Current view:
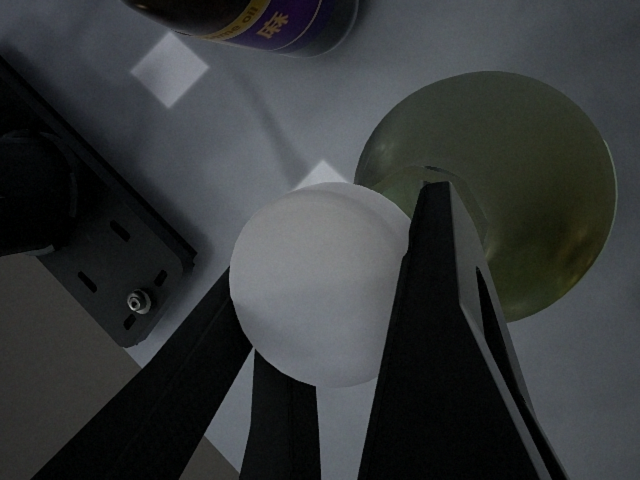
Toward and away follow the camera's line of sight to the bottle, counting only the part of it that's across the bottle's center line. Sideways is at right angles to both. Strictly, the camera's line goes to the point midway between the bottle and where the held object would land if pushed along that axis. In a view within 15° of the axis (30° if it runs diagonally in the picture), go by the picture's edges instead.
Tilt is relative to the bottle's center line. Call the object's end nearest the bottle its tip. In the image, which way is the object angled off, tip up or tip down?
Tip up

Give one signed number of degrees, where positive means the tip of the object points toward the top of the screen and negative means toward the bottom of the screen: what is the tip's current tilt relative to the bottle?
3

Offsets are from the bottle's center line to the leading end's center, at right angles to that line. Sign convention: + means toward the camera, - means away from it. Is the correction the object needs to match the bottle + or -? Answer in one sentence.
The correction is +.

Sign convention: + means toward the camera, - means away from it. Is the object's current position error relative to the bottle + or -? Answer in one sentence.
The error is -.
